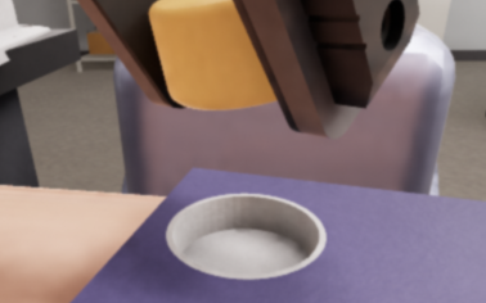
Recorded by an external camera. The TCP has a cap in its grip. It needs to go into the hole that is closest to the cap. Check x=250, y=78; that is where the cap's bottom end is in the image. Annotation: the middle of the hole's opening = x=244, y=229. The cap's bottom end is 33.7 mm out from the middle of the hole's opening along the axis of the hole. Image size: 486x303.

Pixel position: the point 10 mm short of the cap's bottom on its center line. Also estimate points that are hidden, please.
x=241, y=23
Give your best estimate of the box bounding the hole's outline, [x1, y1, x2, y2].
[172, 196, 319, 274]
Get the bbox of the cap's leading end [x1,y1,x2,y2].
[170, 50, 336, 113]
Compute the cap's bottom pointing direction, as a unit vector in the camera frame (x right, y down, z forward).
[0.22, 0.83, 0.52]
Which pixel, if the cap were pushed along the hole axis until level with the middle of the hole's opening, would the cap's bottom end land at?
x=248, y=230
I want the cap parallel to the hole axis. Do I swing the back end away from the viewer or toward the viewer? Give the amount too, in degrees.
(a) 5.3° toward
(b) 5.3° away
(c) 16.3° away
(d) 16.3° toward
b
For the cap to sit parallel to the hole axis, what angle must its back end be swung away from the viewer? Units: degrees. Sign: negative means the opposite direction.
5.3
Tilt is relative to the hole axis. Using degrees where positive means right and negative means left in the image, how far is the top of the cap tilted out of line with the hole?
-10.0°
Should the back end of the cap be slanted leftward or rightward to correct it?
It should be slanted rightward.
